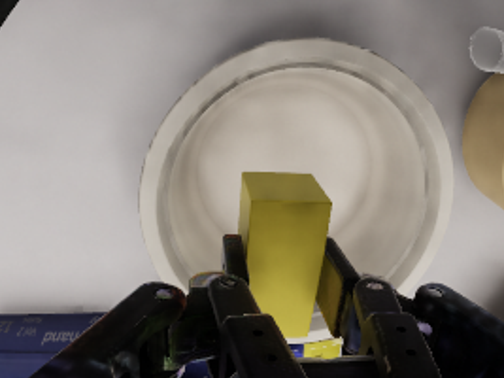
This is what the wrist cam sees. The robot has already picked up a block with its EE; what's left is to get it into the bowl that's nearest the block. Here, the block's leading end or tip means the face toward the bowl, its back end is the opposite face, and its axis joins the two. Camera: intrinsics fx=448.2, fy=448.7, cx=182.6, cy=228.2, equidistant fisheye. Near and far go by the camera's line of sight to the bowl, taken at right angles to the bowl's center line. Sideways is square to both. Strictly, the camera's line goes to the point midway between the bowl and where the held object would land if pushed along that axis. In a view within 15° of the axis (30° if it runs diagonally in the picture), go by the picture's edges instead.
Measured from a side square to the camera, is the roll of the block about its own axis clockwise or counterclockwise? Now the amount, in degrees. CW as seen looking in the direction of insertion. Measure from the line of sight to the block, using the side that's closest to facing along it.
Clockwise, 22°

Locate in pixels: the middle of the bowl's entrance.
[306, 212]

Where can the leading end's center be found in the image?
[270, 238]

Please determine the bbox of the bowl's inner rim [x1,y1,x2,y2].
[155, 58, 439, 330]

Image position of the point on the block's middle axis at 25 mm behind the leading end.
[281, 270]

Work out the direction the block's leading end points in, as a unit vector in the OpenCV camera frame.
[0.02, -0.44, 0.90]

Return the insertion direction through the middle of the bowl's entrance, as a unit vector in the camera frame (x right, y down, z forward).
[0.03, -0.44, 0.90]

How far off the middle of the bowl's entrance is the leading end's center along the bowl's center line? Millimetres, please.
23.1 mm

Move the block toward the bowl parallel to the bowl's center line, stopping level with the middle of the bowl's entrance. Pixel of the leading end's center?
[263, 215]

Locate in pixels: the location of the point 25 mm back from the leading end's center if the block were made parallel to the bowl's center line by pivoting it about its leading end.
[280, 270]
